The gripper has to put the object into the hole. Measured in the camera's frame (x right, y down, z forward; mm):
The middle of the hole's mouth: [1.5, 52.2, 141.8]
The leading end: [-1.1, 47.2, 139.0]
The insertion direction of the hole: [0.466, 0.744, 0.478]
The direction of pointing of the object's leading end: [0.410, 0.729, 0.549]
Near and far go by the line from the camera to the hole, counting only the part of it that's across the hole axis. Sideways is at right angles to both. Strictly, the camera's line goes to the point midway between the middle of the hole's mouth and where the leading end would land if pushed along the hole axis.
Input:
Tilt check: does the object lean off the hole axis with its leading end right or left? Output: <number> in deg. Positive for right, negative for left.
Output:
-1
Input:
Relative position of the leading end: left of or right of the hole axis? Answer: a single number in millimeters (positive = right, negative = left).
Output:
0.5
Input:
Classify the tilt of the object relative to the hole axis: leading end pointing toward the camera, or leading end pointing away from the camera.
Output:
away
